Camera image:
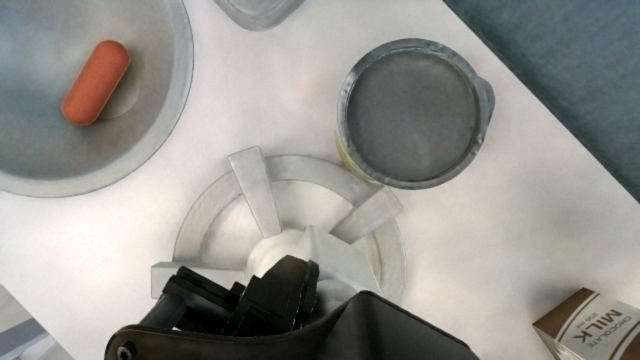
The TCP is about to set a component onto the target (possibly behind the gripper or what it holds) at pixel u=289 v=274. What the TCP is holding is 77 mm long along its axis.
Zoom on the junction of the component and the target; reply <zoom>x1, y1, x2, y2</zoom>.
<zoom>220, 140, 440, 360</zoom>
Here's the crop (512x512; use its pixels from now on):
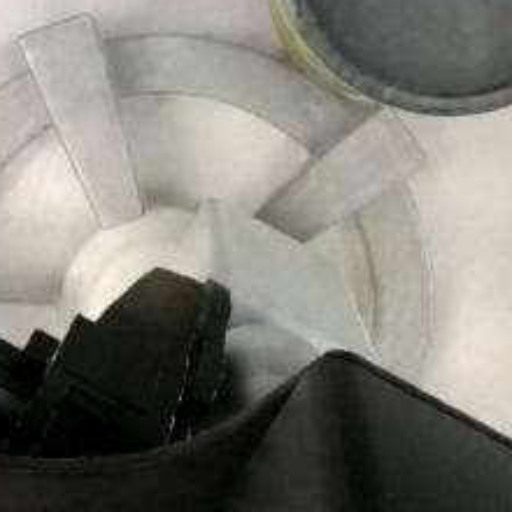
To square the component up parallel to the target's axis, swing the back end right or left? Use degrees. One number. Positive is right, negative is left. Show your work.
Leading end at (238, 297)
50 mm back along its center line: (255, 391)
If it were straight, that would be at (246, 368)
The difference has a component of 9.1 px right
At about 6.35 px/mm, that's 9.1 / 6.35 = 1.4 mm
Its back end leans asin(1.4 / 50) = 2° that way, so its leading end points left
Answer: -2
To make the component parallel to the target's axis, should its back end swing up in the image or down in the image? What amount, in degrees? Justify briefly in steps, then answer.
Leading end at (238, 297)
50 mm back along its center line: (255, 391)
If it were straight, that would be at (246, 368)
The difference has a component of 23.3 px down in the image
At about 6.37 px/mm, that's 23.3 / 6.37 = 3.7 mm
Its back end leans asin(3.7 / 50) = 4° that way, so its leading end points up in the image
Answer: Up, 4 degrees
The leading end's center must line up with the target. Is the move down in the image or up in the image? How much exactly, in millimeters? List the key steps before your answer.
Leading end at (238, 297), target at (160, 312)
Gap along the axis ≈ 16.2 mm
Pushed straight on, it lands at (237, 281)
Its miss has a component of 30.1 px up in the image
Scale that way ≈ 4.3 px/mm
Offset = 30.1 / 4.3 = 7.0 mm
Answer: Down, 7.0 mm
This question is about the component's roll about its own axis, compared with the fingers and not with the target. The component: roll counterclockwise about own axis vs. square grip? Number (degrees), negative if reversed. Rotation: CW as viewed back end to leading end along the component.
0
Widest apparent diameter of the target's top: 154 px
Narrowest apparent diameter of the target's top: 150 px
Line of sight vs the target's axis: 14 degrees
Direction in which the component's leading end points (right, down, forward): [-0.05, -0.06, 1.00]
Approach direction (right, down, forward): [-0.02, 0.01, 1.00]
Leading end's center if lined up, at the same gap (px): (155, 330)
